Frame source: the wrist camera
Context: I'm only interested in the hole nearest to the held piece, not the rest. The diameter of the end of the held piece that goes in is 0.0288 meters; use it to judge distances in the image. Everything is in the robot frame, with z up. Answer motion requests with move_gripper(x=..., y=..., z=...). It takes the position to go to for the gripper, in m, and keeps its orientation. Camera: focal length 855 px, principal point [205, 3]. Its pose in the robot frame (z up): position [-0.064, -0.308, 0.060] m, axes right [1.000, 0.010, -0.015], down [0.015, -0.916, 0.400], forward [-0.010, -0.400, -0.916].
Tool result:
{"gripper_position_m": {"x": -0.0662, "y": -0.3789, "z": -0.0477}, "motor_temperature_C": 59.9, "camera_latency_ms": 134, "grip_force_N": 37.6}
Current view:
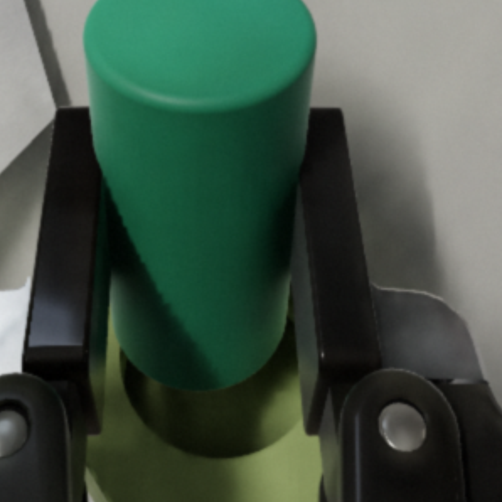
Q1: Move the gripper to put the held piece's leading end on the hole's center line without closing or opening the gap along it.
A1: move_gripper(x=-0.0627, y=-0.3805, z=-0.0435)
